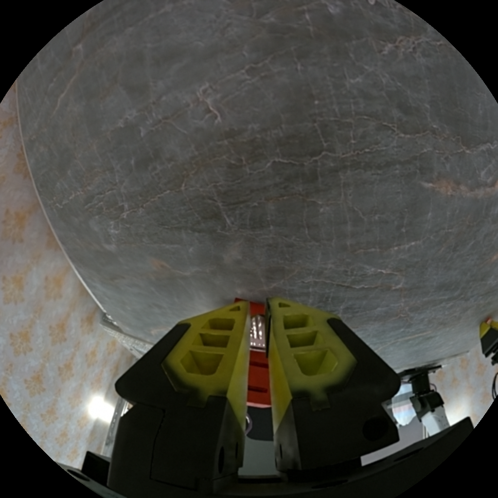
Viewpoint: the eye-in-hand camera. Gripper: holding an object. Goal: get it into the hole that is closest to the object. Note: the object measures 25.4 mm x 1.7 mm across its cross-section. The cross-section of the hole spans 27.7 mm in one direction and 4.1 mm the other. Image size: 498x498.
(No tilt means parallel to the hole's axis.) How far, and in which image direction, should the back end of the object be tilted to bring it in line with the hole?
15.5° to the right
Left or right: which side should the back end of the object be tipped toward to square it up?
Right
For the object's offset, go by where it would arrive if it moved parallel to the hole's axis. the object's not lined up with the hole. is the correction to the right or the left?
to the right
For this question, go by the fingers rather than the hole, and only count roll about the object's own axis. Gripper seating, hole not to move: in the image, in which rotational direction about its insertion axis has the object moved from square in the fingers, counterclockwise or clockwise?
Clockwise
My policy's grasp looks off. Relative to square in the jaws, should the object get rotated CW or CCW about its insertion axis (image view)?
CCW
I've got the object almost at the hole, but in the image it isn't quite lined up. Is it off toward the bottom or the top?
top
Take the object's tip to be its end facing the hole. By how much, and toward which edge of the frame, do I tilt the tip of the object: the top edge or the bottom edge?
2.4° toward the top edge
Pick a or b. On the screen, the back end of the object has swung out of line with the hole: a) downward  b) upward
b
